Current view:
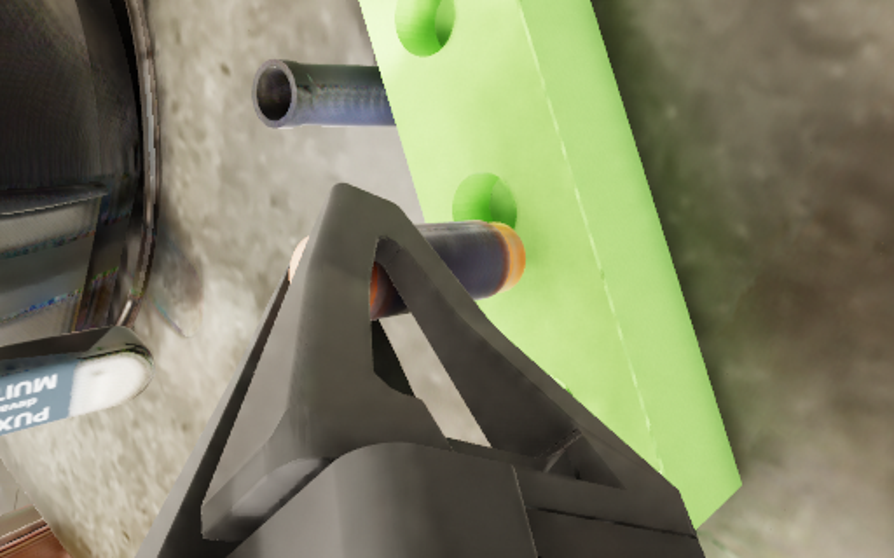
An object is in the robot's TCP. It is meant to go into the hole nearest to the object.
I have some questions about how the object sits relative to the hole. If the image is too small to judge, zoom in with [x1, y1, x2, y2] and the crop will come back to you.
[280, 110, 670, 500]
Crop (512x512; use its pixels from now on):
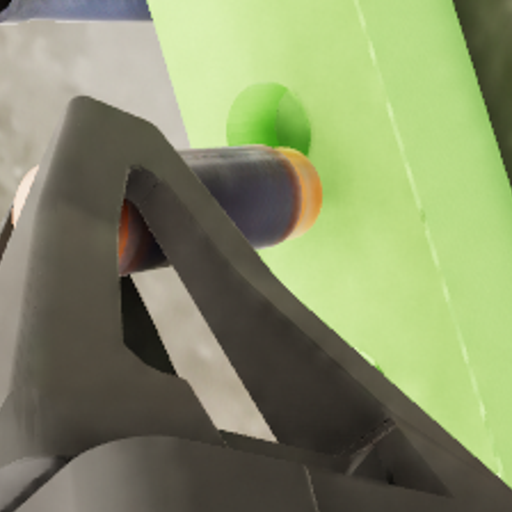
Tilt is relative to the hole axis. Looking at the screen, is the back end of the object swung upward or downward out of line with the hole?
upward
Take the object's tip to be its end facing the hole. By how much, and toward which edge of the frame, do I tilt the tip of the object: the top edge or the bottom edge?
3° toward the top edge
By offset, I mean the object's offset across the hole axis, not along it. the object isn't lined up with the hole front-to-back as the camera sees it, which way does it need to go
back, away from the camera
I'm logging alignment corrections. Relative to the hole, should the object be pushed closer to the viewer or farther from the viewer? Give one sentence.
It should be pushed farther from the viewer.
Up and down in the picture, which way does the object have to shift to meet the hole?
Up
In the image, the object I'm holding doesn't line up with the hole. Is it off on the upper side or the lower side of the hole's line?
lower
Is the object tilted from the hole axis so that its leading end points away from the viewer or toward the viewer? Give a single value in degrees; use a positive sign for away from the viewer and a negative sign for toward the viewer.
2
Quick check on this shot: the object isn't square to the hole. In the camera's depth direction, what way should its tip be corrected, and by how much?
Toward the camera, 2°
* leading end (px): [285, 193]
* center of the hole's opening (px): [267, 133]
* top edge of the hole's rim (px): [257, 82]
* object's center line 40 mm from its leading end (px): [136, 212]
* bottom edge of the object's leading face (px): [291, 238]
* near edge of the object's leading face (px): [323, 187]
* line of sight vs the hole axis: 36°
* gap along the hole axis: 8 mm
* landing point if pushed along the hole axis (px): [310, 187]
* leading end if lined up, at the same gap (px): [240, 137]
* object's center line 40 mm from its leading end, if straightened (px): [132, 227]
